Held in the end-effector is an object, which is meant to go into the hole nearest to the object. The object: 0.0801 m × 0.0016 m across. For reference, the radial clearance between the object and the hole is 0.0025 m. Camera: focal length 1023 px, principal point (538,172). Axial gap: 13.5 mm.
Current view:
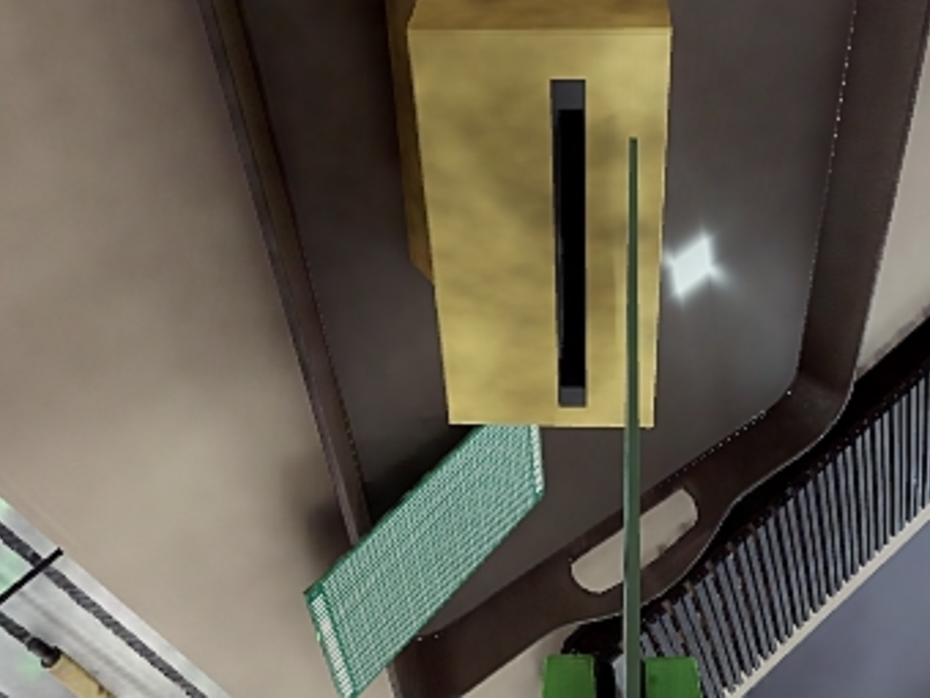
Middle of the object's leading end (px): (630,283)
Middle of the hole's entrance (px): (570,261)
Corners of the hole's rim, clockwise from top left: (553,108), (583,108), (584,387), (560,387)
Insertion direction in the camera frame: [0.05, -0.55, 0.83]
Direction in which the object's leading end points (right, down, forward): [0.07, -0.59, 0.81]
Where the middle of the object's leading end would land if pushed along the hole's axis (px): (629,246)
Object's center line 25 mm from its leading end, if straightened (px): (633,360)
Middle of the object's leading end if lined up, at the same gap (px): (569,297)

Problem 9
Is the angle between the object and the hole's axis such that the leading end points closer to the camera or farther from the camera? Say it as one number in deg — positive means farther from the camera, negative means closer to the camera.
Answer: -2

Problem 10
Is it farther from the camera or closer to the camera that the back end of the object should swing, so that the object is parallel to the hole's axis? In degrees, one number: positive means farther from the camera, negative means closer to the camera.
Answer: -2

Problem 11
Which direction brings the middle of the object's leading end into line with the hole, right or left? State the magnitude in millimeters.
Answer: 14.1 mm left

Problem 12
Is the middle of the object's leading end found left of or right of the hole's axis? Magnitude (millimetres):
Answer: 14.1 mm right

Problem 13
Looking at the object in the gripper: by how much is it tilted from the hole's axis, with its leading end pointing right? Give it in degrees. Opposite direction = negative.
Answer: 1

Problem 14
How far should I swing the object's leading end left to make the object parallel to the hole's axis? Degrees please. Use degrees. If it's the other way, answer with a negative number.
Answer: 1

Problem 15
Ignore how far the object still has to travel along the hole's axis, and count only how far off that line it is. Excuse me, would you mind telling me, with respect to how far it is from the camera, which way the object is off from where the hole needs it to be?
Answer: Too near the camera
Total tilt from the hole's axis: 3 degrees
